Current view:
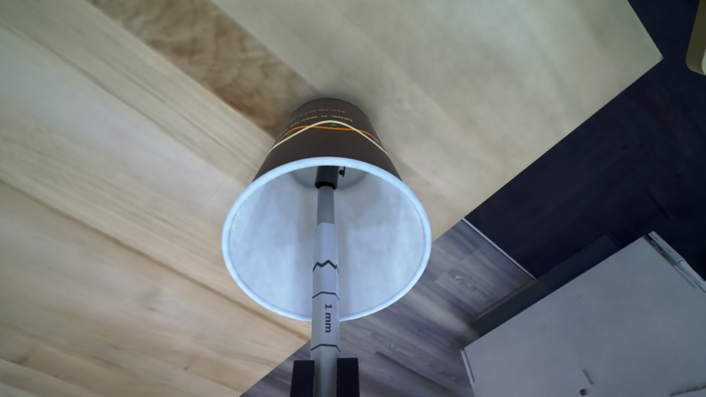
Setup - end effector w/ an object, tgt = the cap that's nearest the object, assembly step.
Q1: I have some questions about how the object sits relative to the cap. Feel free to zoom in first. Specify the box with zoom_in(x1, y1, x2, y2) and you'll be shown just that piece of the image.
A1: zoom_in(260, 160, 360, 260)
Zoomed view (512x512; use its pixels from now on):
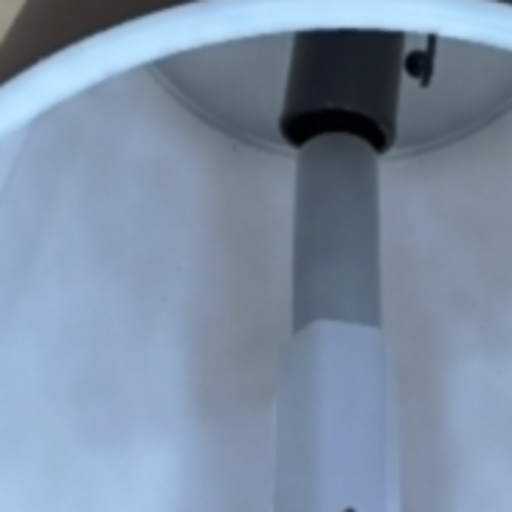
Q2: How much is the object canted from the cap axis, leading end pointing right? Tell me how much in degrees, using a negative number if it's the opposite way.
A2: -5
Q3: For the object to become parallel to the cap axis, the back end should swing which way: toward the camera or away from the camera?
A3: Away
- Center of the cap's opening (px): (337, 135)
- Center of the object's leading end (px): (336, 164)
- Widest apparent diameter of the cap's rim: 99 px
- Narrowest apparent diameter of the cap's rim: 44 px
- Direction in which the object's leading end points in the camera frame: [-0.05, -0.70, 0.71]
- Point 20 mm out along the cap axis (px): (314, 312)
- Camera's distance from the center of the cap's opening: 21.2 cm
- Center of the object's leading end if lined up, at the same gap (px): (333, 161)
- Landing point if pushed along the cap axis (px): (340, 137)
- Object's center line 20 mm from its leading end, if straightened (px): (314, 343)
